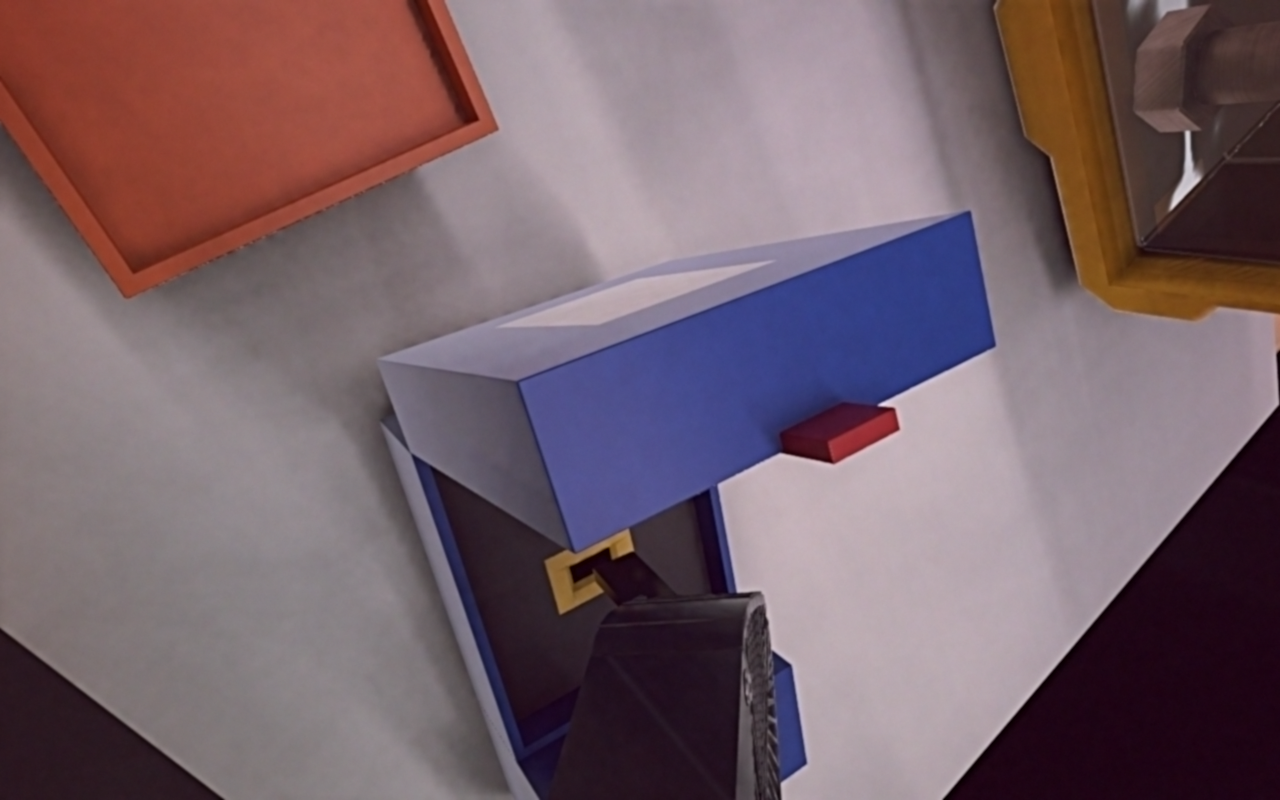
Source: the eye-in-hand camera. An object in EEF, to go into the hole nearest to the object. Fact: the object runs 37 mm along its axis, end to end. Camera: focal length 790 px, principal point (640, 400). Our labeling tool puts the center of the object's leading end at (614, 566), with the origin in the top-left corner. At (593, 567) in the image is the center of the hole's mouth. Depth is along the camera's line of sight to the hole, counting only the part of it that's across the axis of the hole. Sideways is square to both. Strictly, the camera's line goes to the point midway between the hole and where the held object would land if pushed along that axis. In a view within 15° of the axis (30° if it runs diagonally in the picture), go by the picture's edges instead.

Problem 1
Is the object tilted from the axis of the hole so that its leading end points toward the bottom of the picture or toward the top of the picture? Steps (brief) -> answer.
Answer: Leading end at (614, 566)
10 mm back along its center line: (631, 584)
If it were straight, that would be at (634, 583)
The difference has a component of 2.4 px toward the bottom of the picture
At about 4.23 px/mm, that's 2.4 / 4.23 = 0.6 mm
Its tail end leans asin(0.6 / 10) = 3° that way, so its leading end points toward the top of the picture
So: up
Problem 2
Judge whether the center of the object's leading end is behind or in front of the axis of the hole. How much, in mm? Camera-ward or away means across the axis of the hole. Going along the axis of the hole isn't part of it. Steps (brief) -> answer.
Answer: Leading end at (614, 566), hole at (593, 567)
Gap along the axis ≈ 18.2 mm
Pushed straight in, it lands at (582, 539)
Its miss has a component of 27.3 px toward the viewer
Scale that way ≈ 2.94 px/mm
Offset = 27.3 / 2.94 = 9.3 mm
So: 9.3 mm in front
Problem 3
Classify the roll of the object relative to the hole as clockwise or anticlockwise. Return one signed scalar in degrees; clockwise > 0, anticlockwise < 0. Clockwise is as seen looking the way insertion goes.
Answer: 1
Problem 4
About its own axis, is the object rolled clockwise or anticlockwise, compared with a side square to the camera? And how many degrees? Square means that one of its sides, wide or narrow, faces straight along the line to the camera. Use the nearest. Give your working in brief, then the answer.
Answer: Across its leading end, its midline runs from (594, 575) to (634, 557)
Square to the camera, that would run from (598, 583) to (630, 550)
So it's rolled about 27° clockwise
So: 27° clockwise
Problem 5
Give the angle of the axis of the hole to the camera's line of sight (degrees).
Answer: 38
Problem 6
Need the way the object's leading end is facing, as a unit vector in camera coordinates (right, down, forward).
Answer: [-0.45, -0.25, 0.86]
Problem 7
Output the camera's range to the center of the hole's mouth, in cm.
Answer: 22.3 cm
